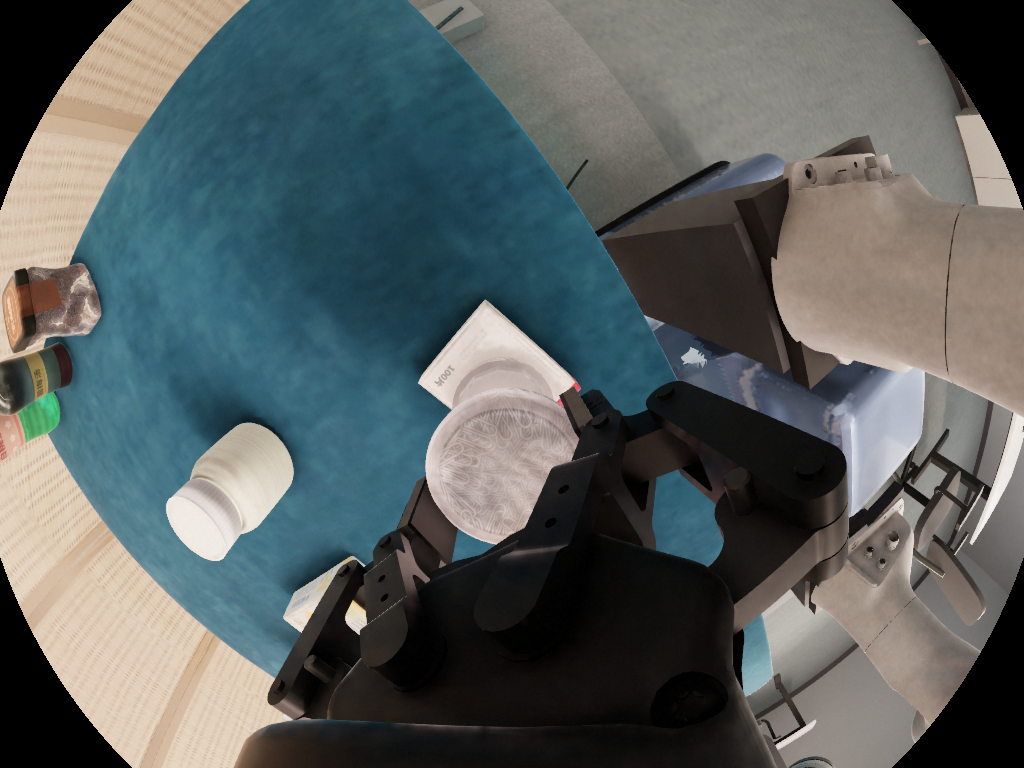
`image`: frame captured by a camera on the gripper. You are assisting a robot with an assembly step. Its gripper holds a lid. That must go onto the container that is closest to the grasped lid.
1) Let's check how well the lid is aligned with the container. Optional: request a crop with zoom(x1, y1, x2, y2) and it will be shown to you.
zoom(370, 320, 690, 640)
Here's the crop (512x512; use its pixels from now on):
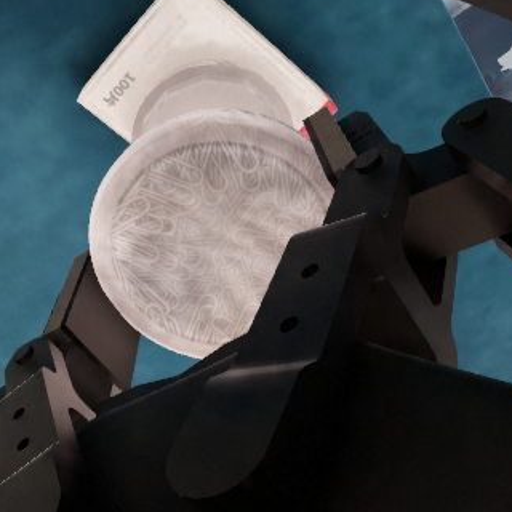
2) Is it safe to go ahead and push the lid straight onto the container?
No. Tilt the lid's back end 6° right and 9° farther from the camera, pivoting on its leading end. Move the lid 11.1 mm farther from the camera. Then slide it straight on.
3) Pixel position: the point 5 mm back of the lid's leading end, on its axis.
(222, 242)
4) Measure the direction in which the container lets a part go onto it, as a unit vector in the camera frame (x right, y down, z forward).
[-0.07, -0.32, 0.95]
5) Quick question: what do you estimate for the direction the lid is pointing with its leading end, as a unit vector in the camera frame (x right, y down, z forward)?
[0.05, -0.18, 0.98]
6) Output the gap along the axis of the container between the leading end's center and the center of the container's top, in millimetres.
75.9
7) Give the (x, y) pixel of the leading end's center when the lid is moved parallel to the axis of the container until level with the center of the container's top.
(210, 124)
